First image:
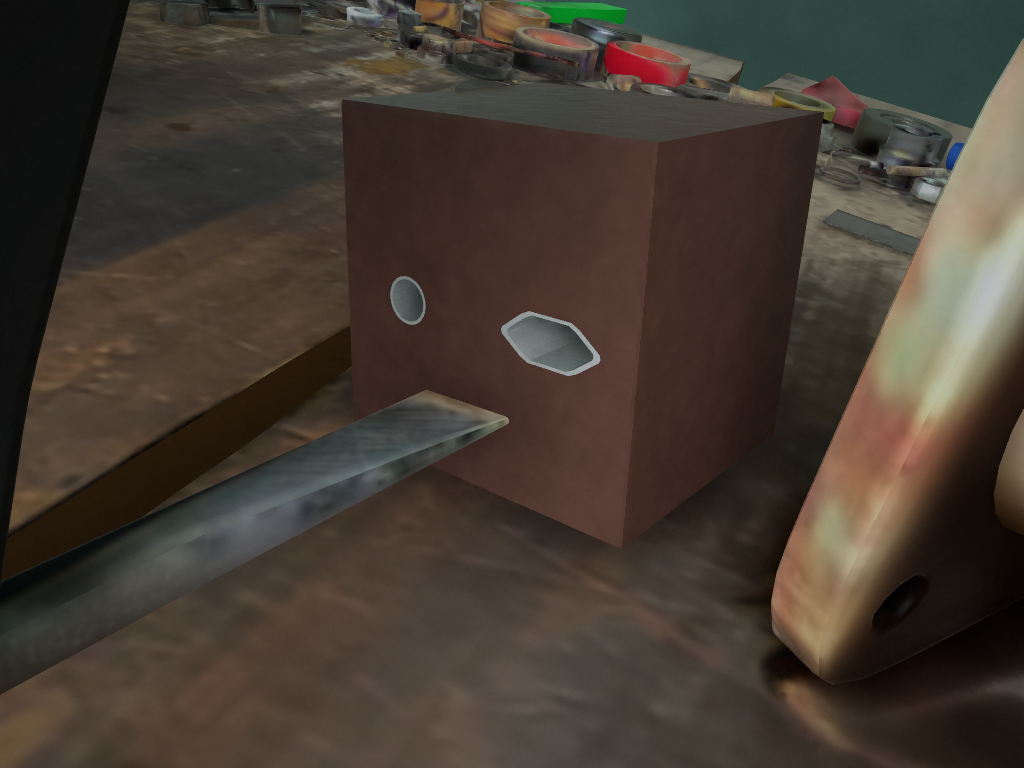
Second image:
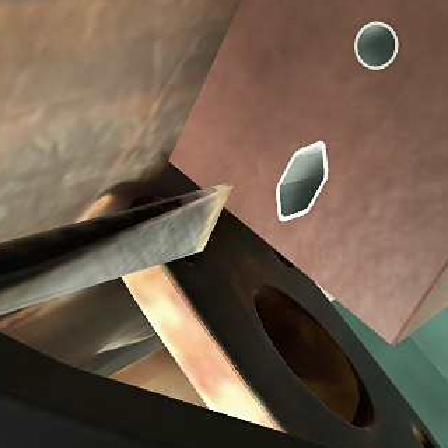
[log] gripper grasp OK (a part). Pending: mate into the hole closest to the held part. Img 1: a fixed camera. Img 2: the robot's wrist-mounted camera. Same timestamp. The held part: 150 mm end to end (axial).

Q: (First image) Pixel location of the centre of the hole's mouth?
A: (548, 343)

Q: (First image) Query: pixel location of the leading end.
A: (465, 406)

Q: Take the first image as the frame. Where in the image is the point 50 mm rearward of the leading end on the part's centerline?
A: (166, 554)

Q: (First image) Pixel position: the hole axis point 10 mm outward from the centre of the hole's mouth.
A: (512, 358)

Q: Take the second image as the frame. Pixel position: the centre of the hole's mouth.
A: (301, 182)

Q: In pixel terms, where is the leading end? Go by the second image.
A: (215, 217)

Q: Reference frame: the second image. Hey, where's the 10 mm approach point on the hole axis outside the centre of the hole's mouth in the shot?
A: (277, 188)

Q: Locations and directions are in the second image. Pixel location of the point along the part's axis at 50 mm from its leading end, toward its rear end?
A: (4, 277)

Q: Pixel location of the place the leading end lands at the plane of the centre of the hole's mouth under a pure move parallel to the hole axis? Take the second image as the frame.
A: (286, 196)

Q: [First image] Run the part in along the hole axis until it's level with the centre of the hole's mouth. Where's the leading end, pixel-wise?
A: (571, 358)

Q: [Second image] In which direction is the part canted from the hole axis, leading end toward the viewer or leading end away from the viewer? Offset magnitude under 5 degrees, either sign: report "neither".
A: neither

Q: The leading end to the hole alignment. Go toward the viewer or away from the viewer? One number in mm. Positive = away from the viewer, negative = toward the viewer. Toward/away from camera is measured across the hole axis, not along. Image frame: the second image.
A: -4.6
